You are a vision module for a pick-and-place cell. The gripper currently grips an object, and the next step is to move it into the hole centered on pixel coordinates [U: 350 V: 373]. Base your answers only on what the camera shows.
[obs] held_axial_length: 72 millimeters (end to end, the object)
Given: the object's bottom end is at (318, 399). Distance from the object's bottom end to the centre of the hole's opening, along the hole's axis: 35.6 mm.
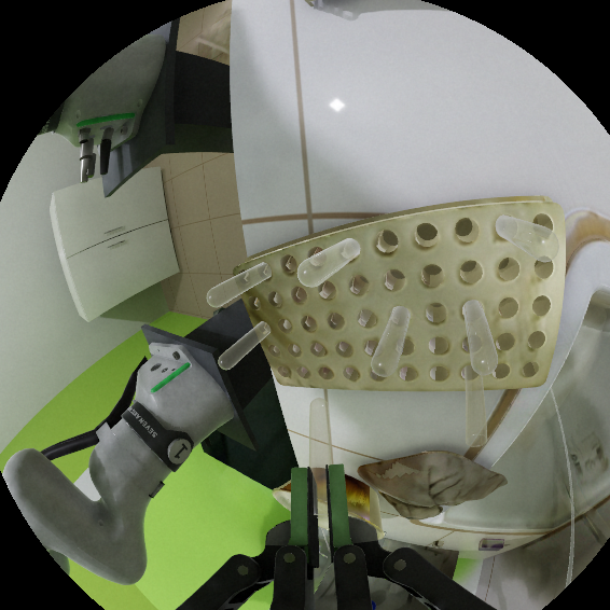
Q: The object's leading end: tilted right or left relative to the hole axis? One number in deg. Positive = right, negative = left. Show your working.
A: Leading end at (318, 399)
50 mm back along its center line: (320, 475)
If it were straight, that would be at (277, 464)
The difference has a component of 42.3 px right
At about 1.98 px/mm, that's 42.3 / 1.98 = 21.4 mm
Its tail end leans asin(21.4 / 50) = 25° that way, so its leading end points left
Answer: -25
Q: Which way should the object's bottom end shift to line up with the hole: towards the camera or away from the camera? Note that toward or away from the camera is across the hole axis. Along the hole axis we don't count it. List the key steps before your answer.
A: Leading end at (318, 399), hole at (350, 373)
Gap along the axis ≈ 35.6 mm
Pushed straight in, it lands at (339, 365)
Its miss has a component of 2.0 px towards the camera
Scale that way ≈ 0.98 px/mm
Offset = 2.0 / 0.98 = 2.0 mm
Answer: Away
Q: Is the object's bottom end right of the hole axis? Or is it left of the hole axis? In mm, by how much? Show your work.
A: Leading end at (318, 399), hole at (350, 373)
Gap along the axis ≈ 35.6 mm
Pushed straight in, it lands at (339, 365)
Its miss has a component of 13.6 px left
Scale that way ≈ 1.37 px/mm
Offset = 13.6 / 1.37 = 9.9 mm
Answer: 9.9 mm left
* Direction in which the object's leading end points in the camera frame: [-0.03, -0.60, 0.80]
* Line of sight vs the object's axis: 52 degrees
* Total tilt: 26 degrees
